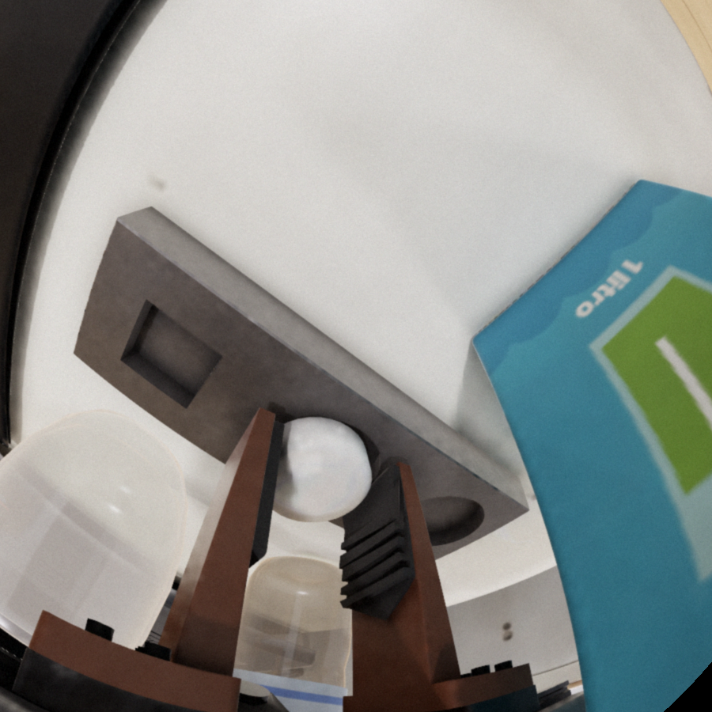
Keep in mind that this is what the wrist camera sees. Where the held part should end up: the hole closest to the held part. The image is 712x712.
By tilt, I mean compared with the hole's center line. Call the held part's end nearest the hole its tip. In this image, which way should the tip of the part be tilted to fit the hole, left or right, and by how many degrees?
Right, 10 degrees
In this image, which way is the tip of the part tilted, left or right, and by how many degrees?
Left, 10 degrees
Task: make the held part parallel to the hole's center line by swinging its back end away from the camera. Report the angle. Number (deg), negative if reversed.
10
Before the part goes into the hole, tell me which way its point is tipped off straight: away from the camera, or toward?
Away
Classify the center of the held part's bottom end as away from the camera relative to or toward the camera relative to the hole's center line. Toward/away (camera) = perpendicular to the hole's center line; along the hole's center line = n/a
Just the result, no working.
Toward
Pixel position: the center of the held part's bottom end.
(312, 460)
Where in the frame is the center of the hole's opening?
(321, 461)
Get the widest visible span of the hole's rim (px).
118
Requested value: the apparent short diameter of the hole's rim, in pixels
77
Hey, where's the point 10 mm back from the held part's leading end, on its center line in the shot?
(314, 483)
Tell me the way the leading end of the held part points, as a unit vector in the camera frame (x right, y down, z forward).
[-0.06, -0.33, 0.94]
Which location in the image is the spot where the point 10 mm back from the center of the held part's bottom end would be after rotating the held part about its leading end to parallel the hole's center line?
(307, 486)
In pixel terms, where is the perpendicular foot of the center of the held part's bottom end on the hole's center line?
(319, 470)
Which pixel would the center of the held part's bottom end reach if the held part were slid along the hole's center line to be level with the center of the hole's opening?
(314, 450)
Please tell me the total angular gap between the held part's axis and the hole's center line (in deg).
14
